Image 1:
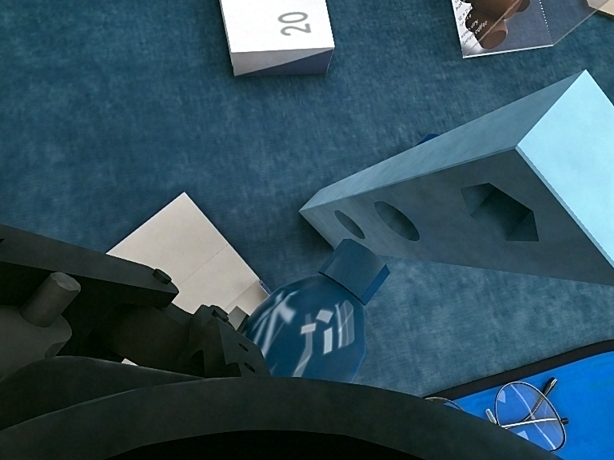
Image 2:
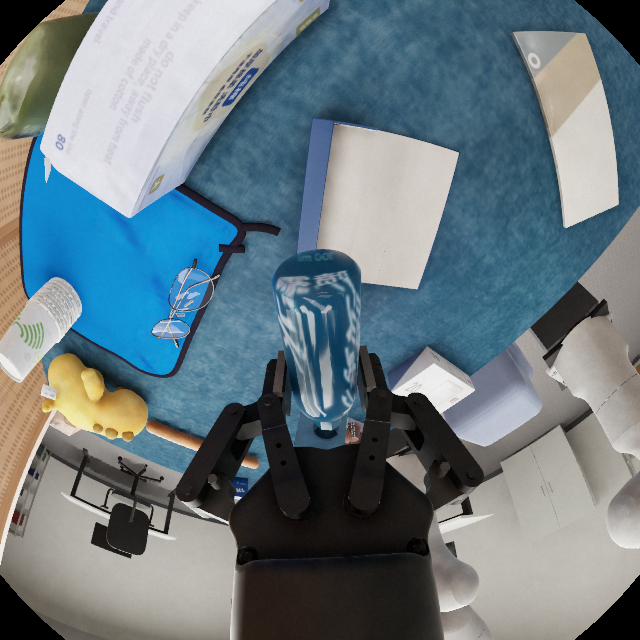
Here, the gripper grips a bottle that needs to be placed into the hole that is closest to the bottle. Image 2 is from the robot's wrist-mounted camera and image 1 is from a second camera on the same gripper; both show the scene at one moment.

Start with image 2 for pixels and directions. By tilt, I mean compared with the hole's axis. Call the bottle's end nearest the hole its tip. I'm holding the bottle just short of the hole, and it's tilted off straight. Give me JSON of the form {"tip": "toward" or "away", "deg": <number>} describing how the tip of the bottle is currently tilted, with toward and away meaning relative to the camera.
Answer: {"tip": "away", "deg": 2}
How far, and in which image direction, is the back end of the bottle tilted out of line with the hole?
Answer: 6° to the left
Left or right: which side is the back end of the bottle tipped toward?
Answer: Left
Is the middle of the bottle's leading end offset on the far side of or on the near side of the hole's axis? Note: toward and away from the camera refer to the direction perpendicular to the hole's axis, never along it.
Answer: near side
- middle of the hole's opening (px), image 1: x=396, y=221
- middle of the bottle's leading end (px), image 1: x=366, y=255
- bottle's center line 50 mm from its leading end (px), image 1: x=285, y=364
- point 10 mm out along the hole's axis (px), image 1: x=379, y=239
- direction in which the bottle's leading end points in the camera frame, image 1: [0.61, -0.77, 0.17]
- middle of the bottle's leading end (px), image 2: x=328, y=418
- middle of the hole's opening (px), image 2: x=326, y=427
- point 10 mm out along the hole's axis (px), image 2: x=327, y=420
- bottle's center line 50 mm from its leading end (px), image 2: x=325, y=378
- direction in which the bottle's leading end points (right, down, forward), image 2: [0.06, 0.77, 0.63]
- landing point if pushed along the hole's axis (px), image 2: x=326, y=430
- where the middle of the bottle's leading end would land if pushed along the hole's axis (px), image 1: x=399, y=220
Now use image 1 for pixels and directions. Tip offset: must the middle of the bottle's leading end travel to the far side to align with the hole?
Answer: yes
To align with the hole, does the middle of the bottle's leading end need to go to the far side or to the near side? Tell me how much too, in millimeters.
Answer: far side, 3 mm
